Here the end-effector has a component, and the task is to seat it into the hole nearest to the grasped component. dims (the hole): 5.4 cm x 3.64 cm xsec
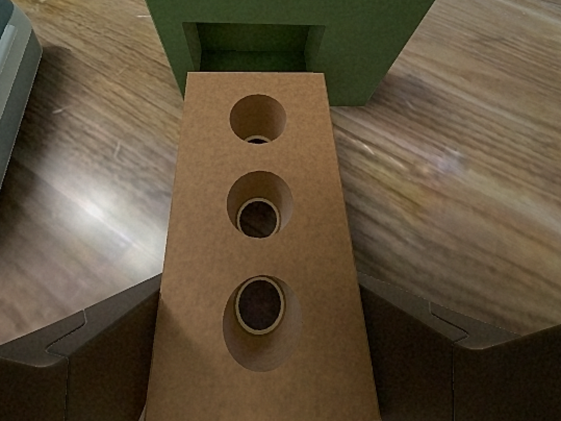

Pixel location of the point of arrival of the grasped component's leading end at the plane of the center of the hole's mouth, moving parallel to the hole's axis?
(256, 71)

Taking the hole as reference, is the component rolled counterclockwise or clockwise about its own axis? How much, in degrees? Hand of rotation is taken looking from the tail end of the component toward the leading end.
counterclockwise, 0.4 deg

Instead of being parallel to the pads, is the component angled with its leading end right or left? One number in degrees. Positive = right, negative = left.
-2.1

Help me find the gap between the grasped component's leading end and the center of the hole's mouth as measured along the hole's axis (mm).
14.1 mm

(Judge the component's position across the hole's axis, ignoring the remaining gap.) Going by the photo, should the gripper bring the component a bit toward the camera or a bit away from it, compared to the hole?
A bit toward the camera, 8.8 mm.

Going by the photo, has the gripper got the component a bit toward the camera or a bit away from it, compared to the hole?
A bit away from the camera, 8.8 mm.

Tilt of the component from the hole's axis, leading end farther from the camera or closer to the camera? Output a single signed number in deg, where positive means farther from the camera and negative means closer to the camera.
-1.5

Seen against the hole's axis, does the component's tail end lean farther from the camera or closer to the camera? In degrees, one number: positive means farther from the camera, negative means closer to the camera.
1.5

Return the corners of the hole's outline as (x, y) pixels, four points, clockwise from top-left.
(181, 21), (326, 25), (308, 84), (198, 83)

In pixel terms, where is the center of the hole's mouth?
(254, 57)

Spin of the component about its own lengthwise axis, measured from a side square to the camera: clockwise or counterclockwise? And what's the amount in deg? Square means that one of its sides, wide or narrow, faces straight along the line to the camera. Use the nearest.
clockwise, 1.4 deg

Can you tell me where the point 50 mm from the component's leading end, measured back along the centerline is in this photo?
(259, 216)
